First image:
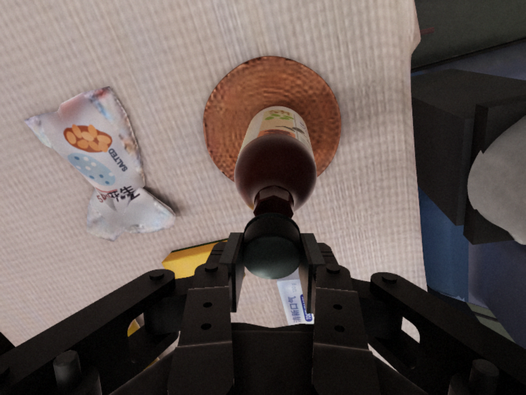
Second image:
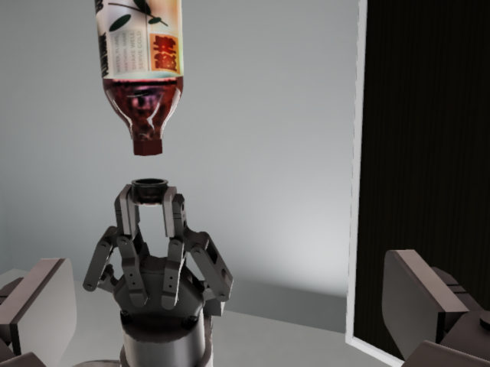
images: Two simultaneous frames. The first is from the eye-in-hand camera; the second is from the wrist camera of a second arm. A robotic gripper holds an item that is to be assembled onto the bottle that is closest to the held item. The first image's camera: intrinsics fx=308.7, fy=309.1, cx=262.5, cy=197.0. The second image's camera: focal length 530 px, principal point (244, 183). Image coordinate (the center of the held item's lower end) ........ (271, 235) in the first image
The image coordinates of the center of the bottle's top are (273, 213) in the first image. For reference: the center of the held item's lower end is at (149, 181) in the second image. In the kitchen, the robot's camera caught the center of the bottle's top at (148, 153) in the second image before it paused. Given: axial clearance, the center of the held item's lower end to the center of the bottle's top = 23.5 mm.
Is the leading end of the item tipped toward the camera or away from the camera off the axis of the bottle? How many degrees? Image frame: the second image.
4° away
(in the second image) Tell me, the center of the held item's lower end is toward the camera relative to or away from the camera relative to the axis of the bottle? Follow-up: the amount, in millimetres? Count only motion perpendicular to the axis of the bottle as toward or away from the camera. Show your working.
The second image: leading end at (149, 181), bottle at (148, 153)
The first image: leading end at (271, 235), bottle at (273, 213)
Let g be the gap along the axis, d the offset away from the second image's camera, and s the offset to the right in the second image
s ≈ 0.0 mm
In the second image it looks 23.1 mm out along the axis: 0.98 g - 0.19 d = 23.1
In the first image it looks 11.9 mm out along the axis: 0.5 g - 0.83 d - 0.24 s = 11.9
Solving: g = 23.5 mm, d = -0.2 mm
Answer: 0.2 mm toward
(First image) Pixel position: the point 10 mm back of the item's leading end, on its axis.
(271, 248)
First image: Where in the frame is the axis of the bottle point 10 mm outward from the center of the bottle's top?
(272, 222)
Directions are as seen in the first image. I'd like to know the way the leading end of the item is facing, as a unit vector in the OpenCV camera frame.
[0.03, -0.53, 0.85]
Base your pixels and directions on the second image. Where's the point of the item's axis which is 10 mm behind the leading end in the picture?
(150, 193)
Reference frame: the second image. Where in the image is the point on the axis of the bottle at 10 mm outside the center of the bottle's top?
(148, 165)
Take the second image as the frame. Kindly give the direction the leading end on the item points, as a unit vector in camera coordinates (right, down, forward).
[0.02, -0.98, -0.18]
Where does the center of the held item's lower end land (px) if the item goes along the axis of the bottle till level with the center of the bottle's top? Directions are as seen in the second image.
(148, 153)
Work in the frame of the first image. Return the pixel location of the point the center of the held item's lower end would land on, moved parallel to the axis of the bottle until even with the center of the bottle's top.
(273, 213)
